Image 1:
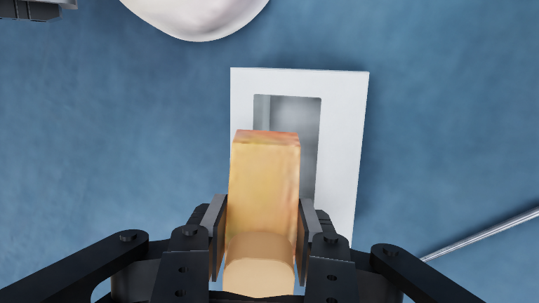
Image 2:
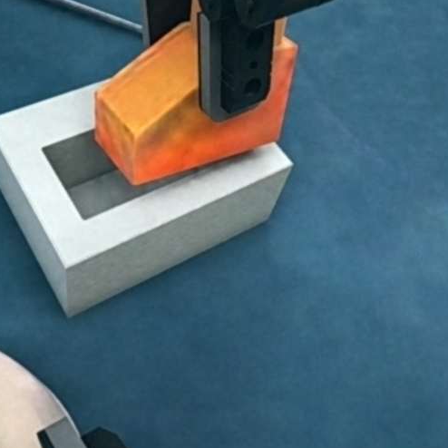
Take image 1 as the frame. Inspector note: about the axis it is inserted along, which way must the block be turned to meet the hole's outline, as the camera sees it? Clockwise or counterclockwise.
counterclockwise
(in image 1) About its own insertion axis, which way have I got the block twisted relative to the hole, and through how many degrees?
Clockwise, through 2 degrees.
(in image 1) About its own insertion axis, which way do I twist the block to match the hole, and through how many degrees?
Counterclockwise, through 2 degrees.
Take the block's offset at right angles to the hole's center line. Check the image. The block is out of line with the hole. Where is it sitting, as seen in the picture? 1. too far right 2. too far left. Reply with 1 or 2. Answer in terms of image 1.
2
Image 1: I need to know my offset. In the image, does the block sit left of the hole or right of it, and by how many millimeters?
Left of it, 8.8 mm
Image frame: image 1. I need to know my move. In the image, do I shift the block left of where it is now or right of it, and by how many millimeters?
Right of it, 8.8 mm
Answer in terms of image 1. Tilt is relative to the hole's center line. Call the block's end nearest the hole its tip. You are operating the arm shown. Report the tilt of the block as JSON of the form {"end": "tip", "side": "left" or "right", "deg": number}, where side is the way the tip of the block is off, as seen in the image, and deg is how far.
{"end": "tip", "side": "left", "deg": 15}
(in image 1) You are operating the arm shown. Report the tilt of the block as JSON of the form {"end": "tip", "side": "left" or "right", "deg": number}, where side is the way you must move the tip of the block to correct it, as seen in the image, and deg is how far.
{"end": "tip", "side": "right", "deg": 15}
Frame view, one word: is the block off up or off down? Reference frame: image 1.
down
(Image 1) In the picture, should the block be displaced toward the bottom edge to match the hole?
No
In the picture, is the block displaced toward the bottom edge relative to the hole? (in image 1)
Yes
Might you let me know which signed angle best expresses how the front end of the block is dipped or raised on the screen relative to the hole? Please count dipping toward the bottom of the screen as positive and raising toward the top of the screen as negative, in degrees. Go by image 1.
-6°
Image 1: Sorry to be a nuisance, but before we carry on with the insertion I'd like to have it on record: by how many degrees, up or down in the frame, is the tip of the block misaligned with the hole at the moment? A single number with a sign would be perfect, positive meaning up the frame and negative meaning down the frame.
+6°
